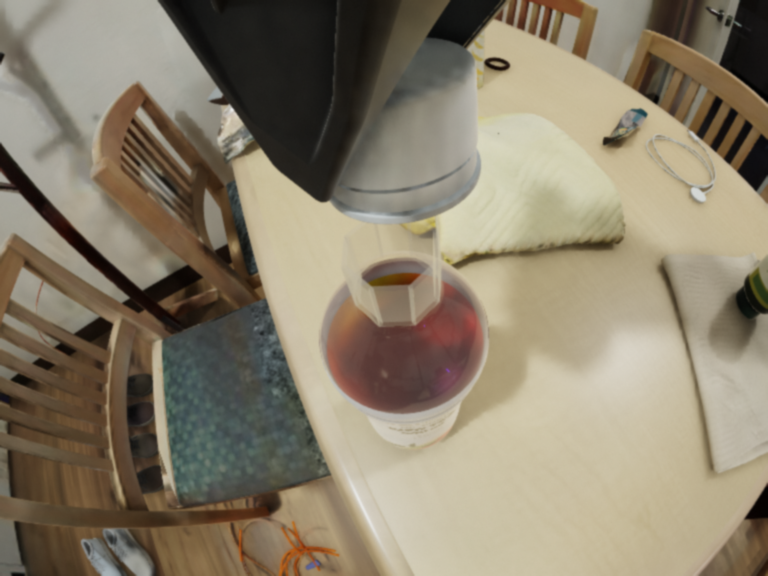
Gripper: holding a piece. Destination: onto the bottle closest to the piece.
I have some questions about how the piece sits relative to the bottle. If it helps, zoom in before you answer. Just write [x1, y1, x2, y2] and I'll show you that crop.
[250, 90, 520, 360]
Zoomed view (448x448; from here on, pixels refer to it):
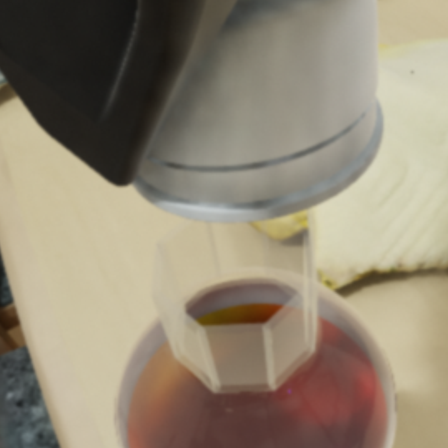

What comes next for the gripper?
Tilt the piece's top 3.4° right and 3.0° toward the camera, pivoting on its lower end. Shift the piece 0.0049 m left and 0.0027 m toward the camera. Then guide it straight on.

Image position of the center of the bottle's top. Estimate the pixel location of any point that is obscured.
(232, 261)

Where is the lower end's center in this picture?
(251, 131)

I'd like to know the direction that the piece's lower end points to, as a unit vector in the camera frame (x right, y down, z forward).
[0.18, 0.55, 0.82]

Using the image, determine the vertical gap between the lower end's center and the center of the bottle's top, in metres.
0.0219

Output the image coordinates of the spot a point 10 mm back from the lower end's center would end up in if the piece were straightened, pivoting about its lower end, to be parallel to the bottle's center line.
(243, 63)

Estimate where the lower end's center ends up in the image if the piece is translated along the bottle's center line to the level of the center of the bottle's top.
(263, 243)
